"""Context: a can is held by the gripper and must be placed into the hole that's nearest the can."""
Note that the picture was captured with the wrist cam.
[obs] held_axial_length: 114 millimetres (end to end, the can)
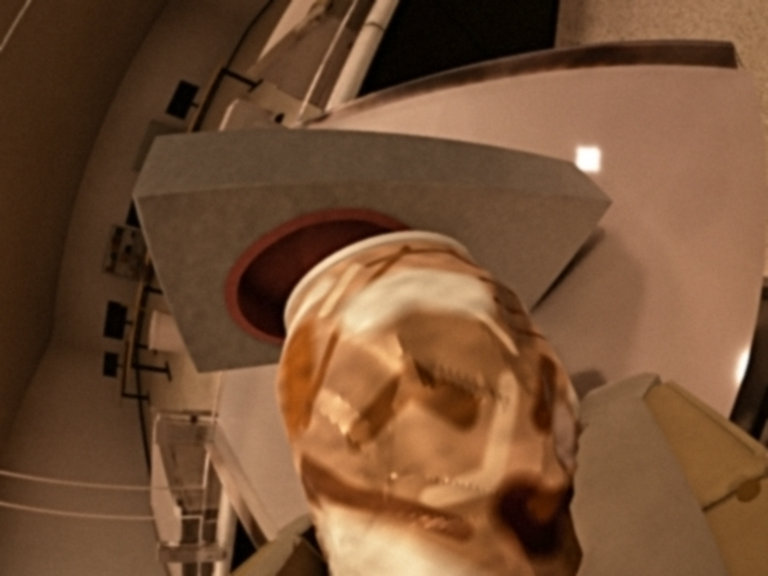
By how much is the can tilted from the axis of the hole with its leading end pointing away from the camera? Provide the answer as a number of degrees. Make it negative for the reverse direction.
+1.2

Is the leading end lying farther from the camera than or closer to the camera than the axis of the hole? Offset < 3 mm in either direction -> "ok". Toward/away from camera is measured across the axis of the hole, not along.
closer

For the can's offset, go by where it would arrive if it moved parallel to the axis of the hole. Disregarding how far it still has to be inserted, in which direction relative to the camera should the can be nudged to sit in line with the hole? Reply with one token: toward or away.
away
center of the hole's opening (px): [329, 291]
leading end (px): [383, 305]
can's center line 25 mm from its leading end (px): [414, 386]
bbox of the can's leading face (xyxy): [284, 229, 474, 357]
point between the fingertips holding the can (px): [456, 480]
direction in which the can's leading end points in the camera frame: [-0.29, -0.75, 0.59]
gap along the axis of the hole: 23.4 mm
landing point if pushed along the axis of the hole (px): [361, 247]
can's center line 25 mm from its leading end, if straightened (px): [415, 386]
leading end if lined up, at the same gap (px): [345, 348]
